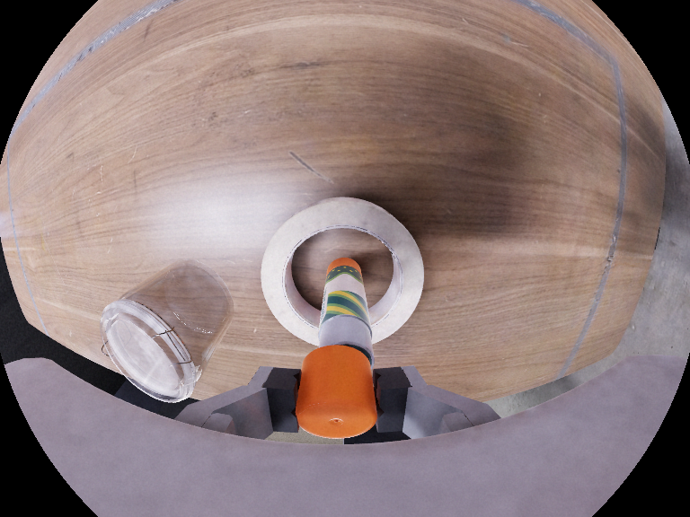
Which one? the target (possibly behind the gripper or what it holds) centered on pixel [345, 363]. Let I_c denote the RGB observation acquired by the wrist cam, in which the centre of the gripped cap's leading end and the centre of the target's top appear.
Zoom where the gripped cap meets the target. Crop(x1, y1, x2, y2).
crop(250, 280, 420, 450)
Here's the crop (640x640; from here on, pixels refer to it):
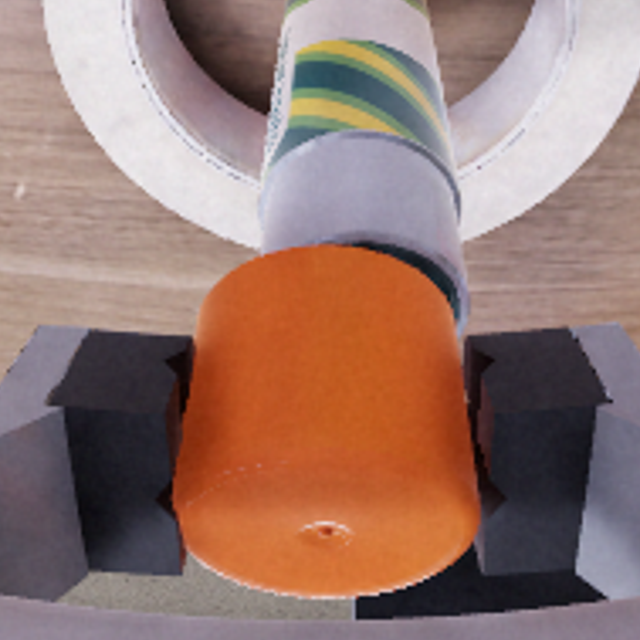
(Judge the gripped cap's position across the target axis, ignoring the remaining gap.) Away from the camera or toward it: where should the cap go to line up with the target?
Away from it
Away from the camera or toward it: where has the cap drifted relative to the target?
Toward it
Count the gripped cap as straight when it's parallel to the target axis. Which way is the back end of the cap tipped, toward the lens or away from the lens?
Away from the lens
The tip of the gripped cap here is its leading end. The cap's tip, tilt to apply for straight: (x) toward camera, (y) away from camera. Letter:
y
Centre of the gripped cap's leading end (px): (325, 337)
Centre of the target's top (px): (362, 315)
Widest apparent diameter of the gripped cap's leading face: 259 px
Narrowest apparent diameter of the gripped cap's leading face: 169 px
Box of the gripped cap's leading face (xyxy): [196, 245, 455, 413]
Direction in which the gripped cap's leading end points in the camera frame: [-0.02, -0.37, 0.93]
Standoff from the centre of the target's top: 8 mm
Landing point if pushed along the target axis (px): (327, 285)
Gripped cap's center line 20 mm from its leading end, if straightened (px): (322, 493)
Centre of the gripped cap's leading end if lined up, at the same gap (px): (363, 367)
